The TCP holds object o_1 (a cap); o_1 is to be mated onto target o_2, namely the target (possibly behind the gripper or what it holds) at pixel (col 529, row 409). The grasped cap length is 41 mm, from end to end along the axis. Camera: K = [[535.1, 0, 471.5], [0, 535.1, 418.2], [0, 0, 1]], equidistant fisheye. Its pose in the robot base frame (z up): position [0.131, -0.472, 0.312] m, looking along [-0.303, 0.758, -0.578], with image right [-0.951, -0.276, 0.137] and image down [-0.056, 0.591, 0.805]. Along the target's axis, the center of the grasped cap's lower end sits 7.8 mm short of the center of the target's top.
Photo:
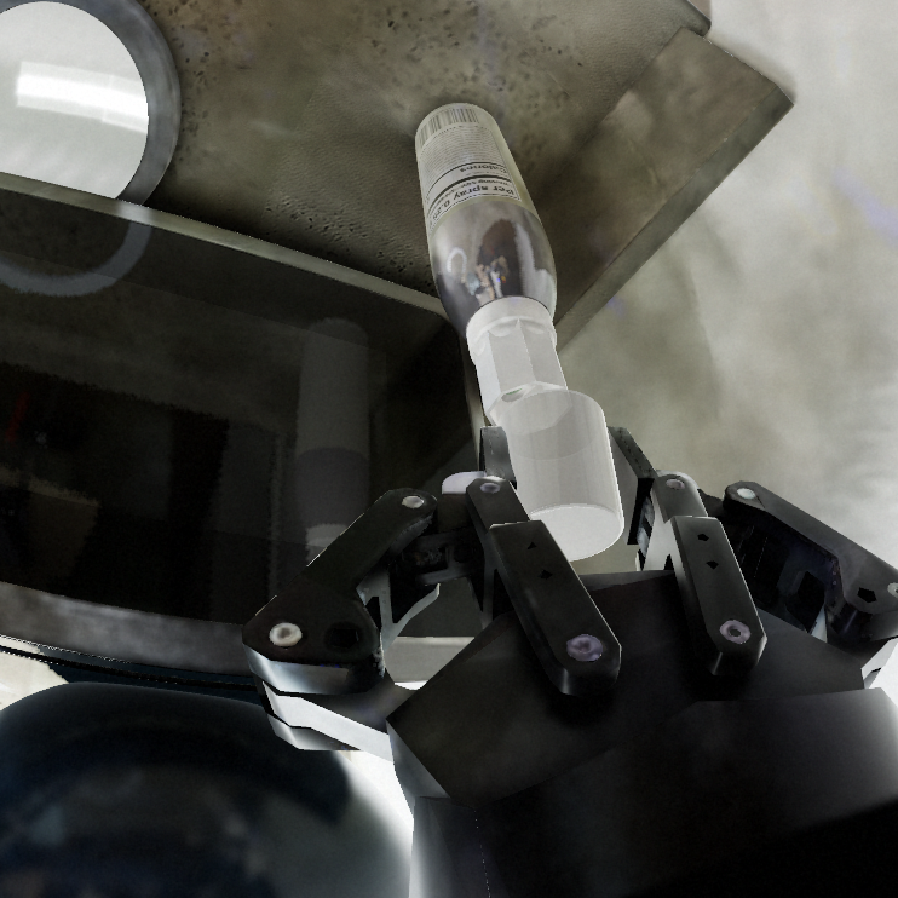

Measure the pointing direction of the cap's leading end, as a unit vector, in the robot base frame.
[-0.14, 0.08, -0.99]
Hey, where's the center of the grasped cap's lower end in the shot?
(550, 427)
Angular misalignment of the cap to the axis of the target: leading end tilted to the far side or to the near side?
Far side
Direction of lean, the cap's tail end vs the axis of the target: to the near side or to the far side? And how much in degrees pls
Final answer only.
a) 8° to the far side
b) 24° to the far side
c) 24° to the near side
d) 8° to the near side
d
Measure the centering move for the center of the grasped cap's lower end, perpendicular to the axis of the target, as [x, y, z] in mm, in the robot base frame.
[5.6, 1.0, 0.0]
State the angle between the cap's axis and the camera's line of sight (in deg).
49°
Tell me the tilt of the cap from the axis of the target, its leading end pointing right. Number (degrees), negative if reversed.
5
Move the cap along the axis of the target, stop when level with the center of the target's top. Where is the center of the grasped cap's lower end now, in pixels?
(545, 409)
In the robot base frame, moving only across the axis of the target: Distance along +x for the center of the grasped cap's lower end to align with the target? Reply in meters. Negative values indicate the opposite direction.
0.0056
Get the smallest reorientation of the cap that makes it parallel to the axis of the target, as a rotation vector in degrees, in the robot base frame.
[-5, -8, 0]
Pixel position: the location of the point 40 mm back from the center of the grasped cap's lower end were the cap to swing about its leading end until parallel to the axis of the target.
(579, 539)
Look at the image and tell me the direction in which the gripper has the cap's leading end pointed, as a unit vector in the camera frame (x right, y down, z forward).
[-0.02, -0.74, 0.67]
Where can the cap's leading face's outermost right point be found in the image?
(604, 417)
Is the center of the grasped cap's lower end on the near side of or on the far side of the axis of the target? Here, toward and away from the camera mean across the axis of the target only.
Far side
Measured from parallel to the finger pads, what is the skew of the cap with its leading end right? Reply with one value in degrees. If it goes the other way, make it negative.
0
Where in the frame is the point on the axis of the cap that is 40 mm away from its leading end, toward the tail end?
(566, 534)
